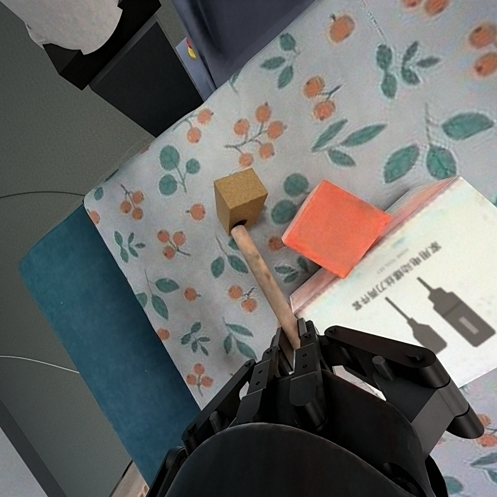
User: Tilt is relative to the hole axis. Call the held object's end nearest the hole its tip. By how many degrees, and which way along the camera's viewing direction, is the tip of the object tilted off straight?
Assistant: 2.5° toward the camera
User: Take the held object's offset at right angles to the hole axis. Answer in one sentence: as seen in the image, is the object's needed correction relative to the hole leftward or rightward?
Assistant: Its needed correction is rightward.
